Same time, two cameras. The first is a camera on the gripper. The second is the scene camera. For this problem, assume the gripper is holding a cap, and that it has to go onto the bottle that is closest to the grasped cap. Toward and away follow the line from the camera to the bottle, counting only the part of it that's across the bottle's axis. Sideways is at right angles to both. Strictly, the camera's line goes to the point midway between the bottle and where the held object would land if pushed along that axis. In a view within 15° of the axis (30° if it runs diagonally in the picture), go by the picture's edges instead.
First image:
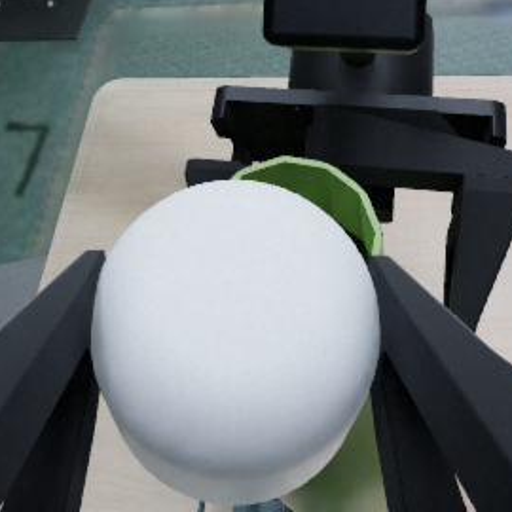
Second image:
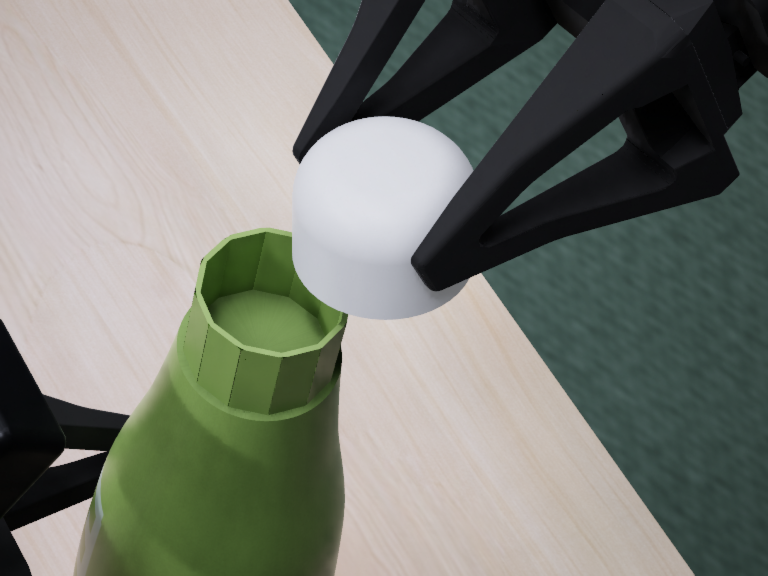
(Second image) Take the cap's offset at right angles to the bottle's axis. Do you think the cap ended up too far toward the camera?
No
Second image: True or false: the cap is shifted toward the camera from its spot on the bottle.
False
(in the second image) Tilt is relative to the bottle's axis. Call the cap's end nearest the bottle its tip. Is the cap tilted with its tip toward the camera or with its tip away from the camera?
It's tilted 6° with its tip toward the camera.
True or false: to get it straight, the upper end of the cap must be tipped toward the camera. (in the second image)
True
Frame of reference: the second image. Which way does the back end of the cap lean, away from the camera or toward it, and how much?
Away from the camera, 6 degrees.
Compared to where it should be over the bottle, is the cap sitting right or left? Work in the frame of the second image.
right
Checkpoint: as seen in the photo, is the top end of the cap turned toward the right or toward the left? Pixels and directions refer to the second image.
left
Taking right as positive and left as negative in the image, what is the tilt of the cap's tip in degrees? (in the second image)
10°
